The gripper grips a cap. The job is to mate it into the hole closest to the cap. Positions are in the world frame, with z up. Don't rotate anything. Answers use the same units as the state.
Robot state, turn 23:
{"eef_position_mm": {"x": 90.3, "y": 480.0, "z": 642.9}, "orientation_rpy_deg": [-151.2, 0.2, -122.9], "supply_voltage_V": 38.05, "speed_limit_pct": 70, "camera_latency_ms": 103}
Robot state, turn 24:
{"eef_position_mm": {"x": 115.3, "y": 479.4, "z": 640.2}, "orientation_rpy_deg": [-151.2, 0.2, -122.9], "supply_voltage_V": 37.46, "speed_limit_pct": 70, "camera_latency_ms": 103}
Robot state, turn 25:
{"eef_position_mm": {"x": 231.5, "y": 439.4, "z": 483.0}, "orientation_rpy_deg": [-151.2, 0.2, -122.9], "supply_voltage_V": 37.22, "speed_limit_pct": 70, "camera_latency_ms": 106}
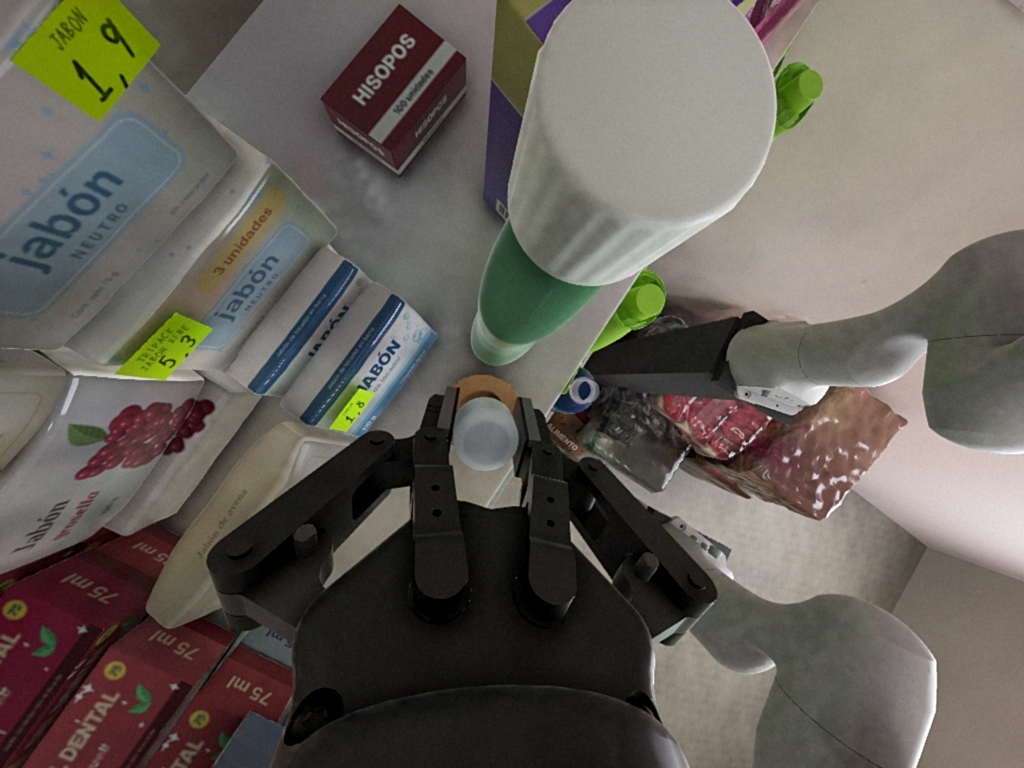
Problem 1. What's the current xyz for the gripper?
{"x": 231.5, "y": 439.4, "z": 483.0}

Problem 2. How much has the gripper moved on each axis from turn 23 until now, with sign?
{"x": 141.2, "y": -40.6, "z": -159.9}
